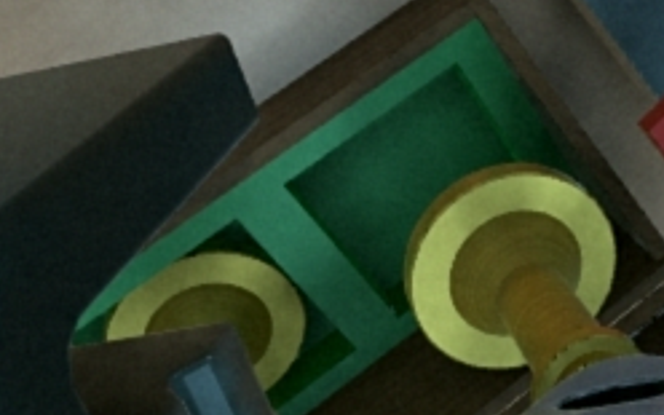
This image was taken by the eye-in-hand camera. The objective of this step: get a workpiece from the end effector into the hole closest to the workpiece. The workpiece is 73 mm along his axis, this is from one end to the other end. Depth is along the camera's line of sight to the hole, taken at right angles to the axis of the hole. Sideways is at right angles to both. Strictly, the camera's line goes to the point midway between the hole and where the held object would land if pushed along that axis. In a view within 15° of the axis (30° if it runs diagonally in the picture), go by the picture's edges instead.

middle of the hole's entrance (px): (426, 194)
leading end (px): (508, 260)
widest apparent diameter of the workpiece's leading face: 212 px
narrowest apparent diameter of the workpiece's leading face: 180 px
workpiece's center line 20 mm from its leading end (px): (540, 309)
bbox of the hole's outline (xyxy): [281, 60, 551, 319]
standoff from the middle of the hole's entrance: 33.4 mm
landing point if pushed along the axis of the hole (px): (452, 191)
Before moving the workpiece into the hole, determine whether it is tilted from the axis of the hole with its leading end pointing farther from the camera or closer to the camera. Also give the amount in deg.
6° farther
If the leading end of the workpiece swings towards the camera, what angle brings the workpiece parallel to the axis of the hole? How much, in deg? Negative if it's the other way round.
+6
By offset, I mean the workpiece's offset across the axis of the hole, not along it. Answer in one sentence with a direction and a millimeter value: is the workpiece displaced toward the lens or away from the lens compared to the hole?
It is displaced 3.3 mm away from the lens.
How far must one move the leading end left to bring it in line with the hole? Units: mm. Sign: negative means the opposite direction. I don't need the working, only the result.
+5.0
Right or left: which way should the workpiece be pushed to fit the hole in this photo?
It should be pushed to the left.
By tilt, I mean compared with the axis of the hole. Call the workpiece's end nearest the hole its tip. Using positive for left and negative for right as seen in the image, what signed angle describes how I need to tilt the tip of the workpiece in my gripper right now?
3°
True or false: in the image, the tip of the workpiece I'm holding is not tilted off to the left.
True
